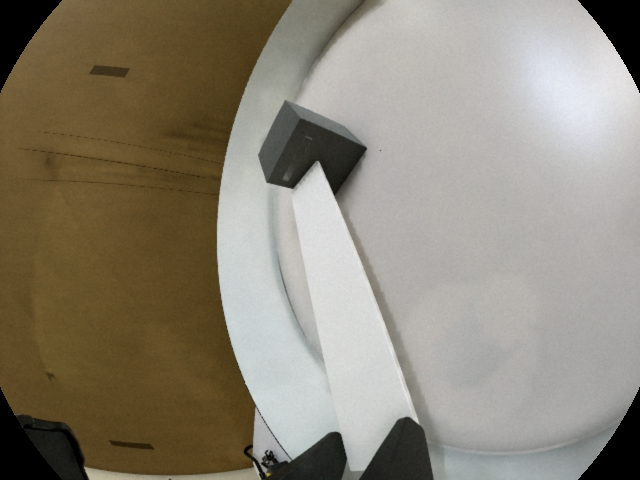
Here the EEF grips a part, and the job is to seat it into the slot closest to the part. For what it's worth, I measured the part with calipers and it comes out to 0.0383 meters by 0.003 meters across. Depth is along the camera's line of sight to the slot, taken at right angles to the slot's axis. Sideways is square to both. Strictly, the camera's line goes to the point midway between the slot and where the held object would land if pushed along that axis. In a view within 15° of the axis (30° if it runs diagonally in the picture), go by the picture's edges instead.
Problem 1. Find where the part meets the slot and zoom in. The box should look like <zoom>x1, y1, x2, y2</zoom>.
<zoom>200, 90, 420, 310</zoom>
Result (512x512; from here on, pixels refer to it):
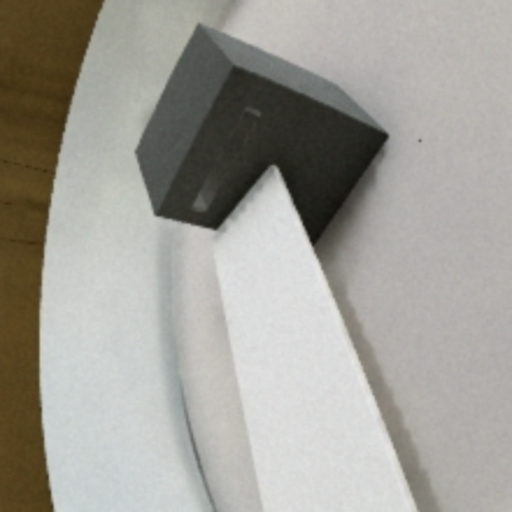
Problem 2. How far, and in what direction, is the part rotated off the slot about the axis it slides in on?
10 degrees clockwise
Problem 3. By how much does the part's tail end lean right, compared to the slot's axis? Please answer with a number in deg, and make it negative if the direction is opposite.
-6
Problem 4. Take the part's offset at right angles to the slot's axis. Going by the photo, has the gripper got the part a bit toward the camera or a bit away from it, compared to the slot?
A bit away from the camera, 19.6 mm.
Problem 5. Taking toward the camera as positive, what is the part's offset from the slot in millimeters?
-19.6 mm
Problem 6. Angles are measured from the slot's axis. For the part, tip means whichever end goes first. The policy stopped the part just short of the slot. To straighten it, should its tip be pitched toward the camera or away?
Its tip should be pitched toward the camera.
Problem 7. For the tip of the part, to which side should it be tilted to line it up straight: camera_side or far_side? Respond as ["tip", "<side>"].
["tip", "camera_side"]
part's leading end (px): (243, 202)
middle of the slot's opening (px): (224, 162)
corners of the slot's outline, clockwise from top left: (244, 110), (259, 116), (206, 209), (192, 205)
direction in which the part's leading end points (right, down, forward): [-0.19, -0.69, 0.70]
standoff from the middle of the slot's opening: 1.2 mm
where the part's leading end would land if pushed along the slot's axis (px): (242, 200)
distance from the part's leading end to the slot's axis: 19.7 mm
